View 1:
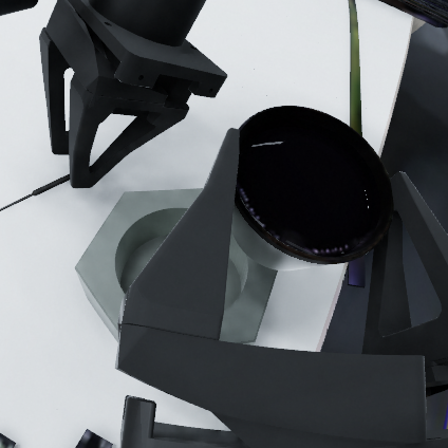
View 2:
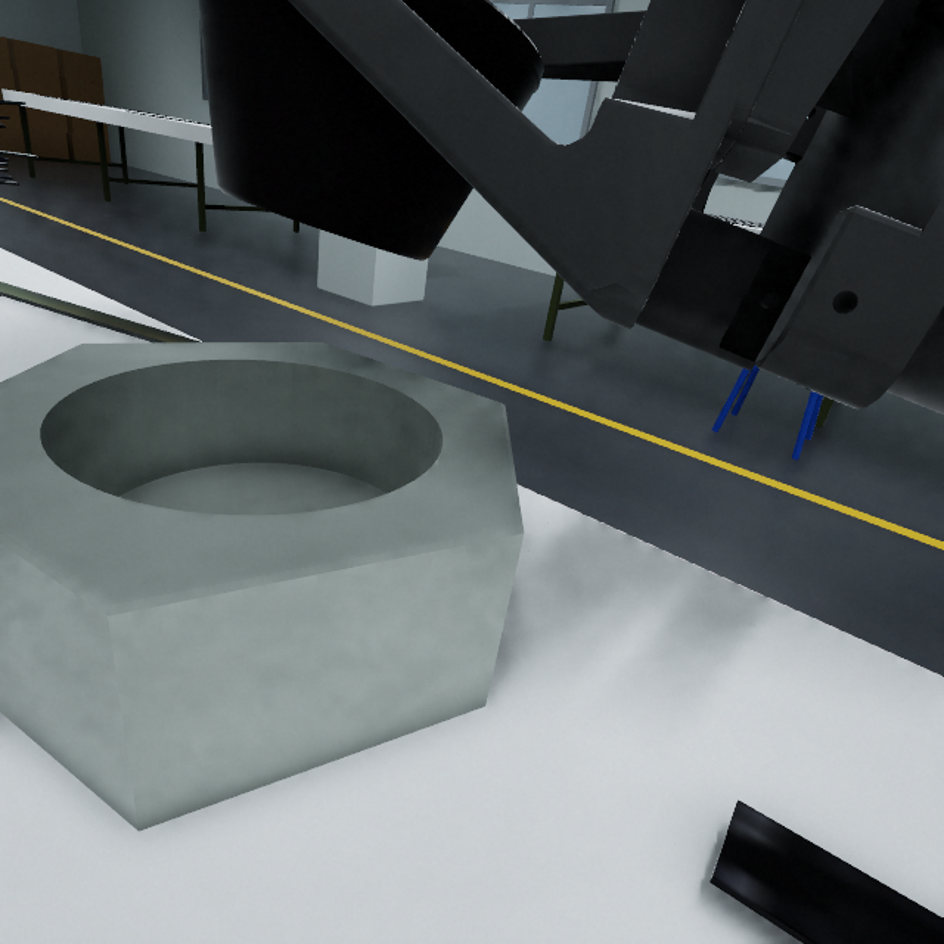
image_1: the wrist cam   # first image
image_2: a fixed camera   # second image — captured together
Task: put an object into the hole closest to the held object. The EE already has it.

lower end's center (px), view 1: x=278, y=223
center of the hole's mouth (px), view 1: x=181, y=261
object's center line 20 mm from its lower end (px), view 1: x=295, y=202
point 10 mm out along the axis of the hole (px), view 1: x=181, y=250
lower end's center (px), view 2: x=327, y=227
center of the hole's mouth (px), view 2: x=261, y=418
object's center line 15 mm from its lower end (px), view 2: x=345, y=151
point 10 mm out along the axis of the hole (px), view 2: x=261, y=361
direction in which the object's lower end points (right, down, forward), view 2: [-0.32, 0.89, 0.32]
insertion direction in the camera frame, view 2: [-0.15, 0.88, 0.44]
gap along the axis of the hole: 27.2 mm
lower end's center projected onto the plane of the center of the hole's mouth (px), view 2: x=322, y=352
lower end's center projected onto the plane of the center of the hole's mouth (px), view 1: x=266, y=255
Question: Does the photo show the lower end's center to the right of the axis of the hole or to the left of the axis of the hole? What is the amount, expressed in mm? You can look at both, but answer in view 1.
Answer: 38.9 mm right
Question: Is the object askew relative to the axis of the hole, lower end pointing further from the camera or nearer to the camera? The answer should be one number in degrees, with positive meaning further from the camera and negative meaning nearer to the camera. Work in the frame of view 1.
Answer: 7
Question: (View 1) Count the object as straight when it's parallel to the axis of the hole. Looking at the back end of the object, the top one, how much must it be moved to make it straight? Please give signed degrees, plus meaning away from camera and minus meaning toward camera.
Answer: +7°
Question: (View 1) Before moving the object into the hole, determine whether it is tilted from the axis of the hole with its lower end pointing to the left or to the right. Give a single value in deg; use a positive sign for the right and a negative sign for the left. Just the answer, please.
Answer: -10
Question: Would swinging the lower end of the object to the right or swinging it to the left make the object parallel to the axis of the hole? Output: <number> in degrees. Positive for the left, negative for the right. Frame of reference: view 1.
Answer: -10
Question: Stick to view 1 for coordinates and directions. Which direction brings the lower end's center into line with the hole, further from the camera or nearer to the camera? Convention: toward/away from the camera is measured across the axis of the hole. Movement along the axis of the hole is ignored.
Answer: nearer
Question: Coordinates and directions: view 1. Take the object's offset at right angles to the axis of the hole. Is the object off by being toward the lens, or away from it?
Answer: Away from the lens, 12.7 mm.
